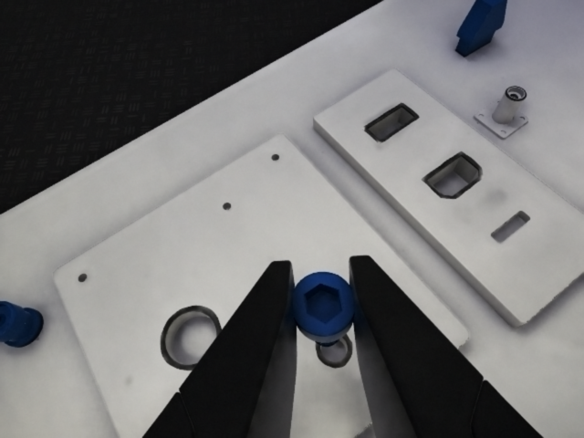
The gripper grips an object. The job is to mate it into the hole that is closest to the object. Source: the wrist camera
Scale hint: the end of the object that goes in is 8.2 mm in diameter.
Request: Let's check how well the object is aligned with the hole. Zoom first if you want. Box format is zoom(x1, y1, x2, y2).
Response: zoom(280, 300, 380, 400)
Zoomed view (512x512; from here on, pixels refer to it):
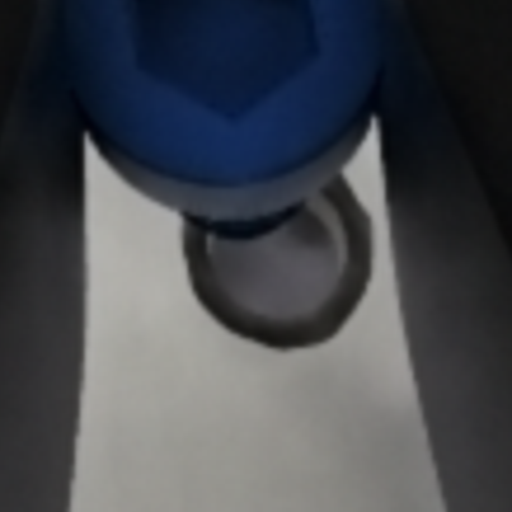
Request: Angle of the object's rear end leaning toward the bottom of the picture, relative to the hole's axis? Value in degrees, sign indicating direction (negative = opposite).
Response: -0.4
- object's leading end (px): [235, 155]
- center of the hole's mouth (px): [276, 243]
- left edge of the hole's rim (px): [206, 244]
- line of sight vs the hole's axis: 8.3°
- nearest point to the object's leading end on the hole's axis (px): [290, 151]
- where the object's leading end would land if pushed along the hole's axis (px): [233, 246]
